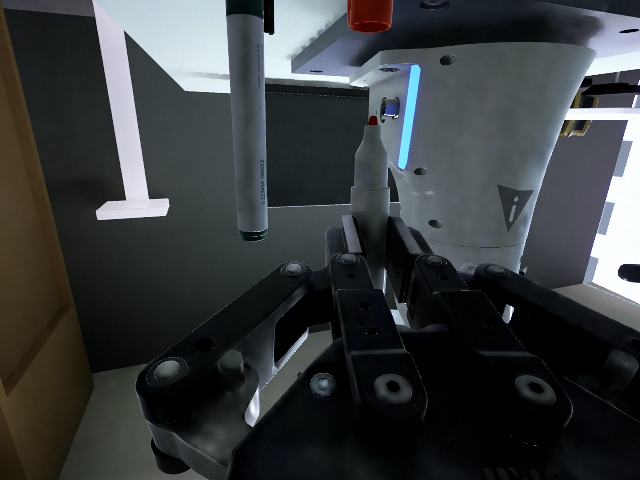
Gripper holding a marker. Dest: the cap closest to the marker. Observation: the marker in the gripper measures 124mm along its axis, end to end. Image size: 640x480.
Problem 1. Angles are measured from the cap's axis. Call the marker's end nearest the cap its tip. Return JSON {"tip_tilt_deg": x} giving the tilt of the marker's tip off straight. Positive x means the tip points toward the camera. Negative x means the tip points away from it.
{"tip_tilt_deg": -4}
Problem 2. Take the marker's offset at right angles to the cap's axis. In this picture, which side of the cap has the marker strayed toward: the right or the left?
It has strayed toward the right.
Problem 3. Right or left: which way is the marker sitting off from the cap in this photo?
right
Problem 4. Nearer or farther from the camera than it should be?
nearer
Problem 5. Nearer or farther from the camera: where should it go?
farther
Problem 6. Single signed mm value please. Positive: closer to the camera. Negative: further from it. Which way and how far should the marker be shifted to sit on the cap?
-5.0
